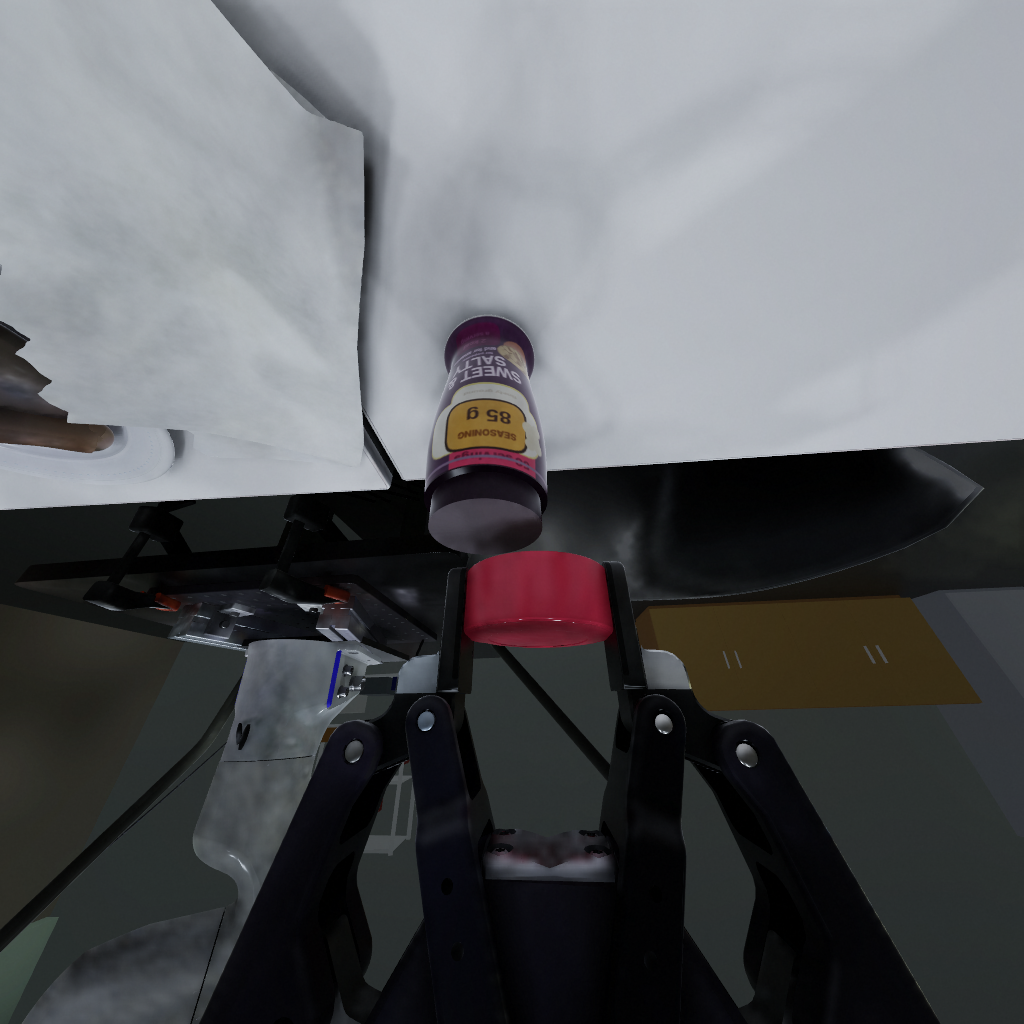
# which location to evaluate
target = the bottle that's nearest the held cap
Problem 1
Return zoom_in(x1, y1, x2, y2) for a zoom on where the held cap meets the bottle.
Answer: zoom_in(290, 420, 630, 760)
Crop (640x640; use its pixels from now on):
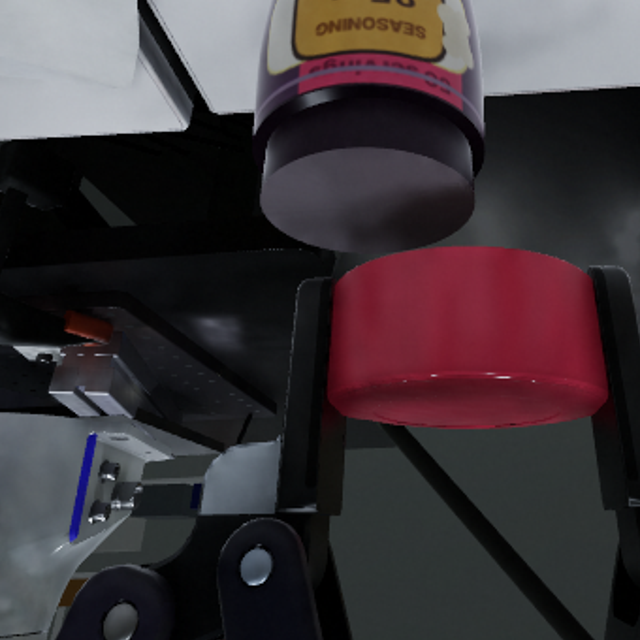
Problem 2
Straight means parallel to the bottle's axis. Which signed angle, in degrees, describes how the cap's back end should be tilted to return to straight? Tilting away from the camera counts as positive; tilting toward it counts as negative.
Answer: -2°
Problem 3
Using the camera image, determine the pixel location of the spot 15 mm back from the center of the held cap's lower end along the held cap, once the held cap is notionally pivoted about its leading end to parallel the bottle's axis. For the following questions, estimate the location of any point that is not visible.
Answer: [467, 377]
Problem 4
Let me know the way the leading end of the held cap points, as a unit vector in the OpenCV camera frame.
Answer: [0.01, -0.86, 0.51]
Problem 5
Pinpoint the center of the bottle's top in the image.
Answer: [368, 208]
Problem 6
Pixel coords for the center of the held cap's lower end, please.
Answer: [462, 297]
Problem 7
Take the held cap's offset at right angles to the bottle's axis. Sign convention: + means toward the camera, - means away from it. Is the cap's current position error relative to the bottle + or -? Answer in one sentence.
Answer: The error is -.
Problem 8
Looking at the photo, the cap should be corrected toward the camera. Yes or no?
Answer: Yes
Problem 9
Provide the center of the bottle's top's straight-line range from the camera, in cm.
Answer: 12.1 cm
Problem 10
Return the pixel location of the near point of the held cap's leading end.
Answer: [471, 244]
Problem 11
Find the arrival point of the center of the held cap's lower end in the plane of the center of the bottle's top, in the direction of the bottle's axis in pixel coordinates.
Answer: [457, 221]
